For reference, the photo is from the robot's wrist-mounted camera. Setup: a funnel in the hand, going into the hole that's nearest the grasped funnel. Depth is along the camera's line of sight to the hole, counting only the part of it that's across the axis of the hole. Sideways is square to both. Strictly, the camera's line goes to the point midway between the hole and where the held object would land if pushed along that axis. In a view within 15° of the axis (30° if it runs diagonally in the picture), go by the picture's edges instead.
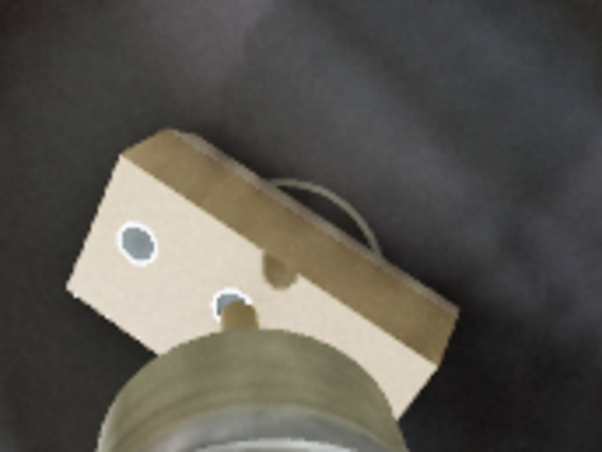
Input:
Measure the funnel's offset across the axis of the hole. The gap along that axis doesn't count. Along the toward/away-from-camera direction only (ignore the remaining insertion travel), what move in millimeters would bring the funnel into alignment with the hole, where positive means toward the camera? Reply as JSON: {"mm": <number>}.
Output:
{"mm": -6.5}

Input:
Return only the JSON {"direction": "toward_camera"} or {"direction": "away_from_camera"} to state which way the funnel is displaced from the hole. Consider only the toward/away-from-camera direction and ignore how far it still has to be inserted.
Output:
{"direction": "toward_camera"}

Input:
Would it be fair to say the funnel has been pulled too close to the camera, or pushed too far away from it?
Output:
pulled

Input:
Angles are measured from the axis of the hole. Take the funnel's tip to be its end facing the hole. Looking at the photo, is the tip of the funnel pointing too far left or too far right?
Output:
It's pointing too far left.

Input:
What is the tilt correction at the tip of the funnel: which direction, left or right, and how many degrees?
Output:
Right, 20°

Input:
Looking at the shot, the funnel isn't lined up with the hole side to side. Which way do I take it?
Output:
Left

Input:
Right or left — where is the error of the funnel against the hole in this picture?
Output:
Right

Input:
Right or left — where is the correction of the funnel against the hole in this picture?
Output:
Left

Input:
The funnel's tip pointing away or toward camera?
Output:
away

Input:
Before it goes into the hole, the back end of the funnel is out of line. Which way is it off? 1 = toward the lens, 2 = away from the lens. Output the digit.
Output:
1

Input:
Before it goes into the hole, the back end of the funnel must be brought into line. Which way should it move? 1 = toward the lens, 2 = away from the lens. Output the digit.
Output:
2
